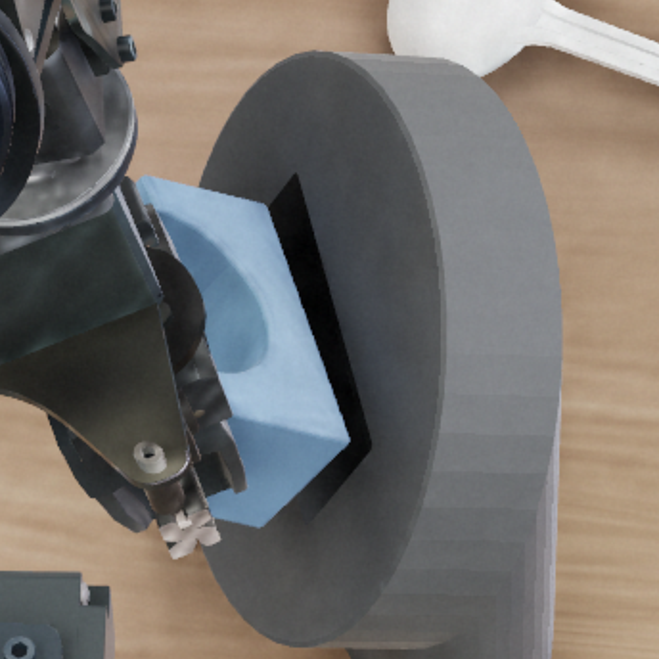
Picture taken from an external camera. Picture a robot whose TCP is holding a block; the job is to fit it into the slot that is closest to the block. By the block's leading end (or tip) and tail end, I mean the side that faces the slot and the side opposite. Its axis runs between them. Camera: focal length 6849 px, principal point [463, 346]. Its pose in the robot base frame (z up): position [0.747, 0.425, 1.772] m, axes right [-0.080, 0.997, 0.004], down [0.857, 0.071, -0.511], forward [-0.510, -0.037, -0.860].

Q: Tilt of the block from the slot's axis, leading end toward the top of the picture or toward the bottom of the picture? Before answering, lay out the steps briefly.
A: Leading end at [264, 365]
10 mm back along its center line: [225, 354]
If it were straight, that would be at [218, 364]
The difference has a component of 10.4 px toward the top of the picture
At about 5.19 px/mm, that's 10.4 / 5.19 = 2.0 mm
Its tail end leans asin(2.0 / 10) = 12° that way, so its leading end points toward the bottom of the picture
Final answer: Down
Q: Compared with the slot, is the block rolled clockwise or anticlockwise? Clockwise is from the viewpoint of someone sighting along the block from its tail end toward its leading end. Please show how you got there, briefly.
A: Across its leading end, its midline runs from [220, 412] to [309, 318]
Matched to the slot, that would run from [218, 403] to [311, 327]
So it's rolled about 8° anticlockwise
Final answer: Anticlockwise
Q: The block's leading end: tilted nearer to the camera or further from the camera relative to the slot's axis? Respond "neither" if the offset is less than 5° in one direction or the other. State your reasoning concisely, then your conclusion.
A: Leading end at [264, 365]
10 mm back along its center line: [225, 354]
If it were straight, that would be at [218, 364]
The difference has a component of 4.4 px nearer to the camera
At about 2.33 px/mm, that's 4.4 / 2.33 = 1.9 mm
Its tail end leans asin(1.9 / 10) = 11° that way, so its leading end points further from the camera
Final answer: Further
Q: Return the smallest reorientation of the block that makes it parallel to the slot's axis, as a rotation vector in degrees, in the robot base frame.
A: [14, 6, 3]
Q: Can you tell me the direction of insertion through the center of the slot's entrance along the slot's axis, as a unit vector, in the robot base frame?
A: [-0.29, 0.86, -0.42]
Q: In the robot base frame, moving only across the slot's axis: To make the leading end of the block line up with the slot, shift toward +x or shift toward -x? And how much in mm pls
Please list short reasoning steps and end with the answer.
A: Move toward the bottom of the picture ≈ -3.5 mm, along [0.86, 0.04, -0.51]
Move further from the camera ≈ 2.4 mm, along [-0.42, -0.51, -0.75]
x: -3.5 × 0.86 + 2.4 × -0.42 = -4.0 mm
Final answer: 4.0 mm -x
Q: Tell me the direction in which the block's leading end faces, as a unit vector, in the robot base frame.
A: [-0.18, 0.74, -0.65]
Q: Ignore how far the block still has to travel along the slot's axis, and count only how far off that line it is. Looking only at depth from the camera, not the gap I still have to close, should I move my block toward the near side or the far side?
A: Toward the far side.
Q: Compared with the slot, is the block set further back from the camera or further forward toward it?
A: Further forward
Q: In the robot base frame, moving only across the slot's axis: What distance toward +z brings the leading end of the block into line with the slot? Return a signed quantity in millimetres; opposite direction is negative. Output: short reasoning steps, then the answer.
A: Move toward the bottom of the picture ≈ -3.5 mm, along [0.86, 0.04, -0.51]
Move further from the camera ≈ 2.4 mm, along [-0.42, -0.51, -0.75]
z: -3.5 × -0.51 + 2.4 × -0.75 = 0.0 mm
Final answer: 0.0
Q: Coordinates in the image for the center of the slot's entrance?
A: [301, 348]
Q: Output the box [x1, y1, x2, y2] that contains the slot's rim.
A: [232, 165, 373, 533]
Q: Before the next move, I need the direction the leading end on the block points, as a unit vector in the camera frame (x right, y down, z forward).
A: [0.75, 0.23, 0.63]
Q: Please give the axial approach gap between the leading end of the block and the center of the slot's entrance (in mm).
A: 9.1
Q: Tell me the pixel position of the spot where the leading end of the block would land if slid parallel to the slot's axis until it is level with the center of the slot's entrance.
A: [306, 367]
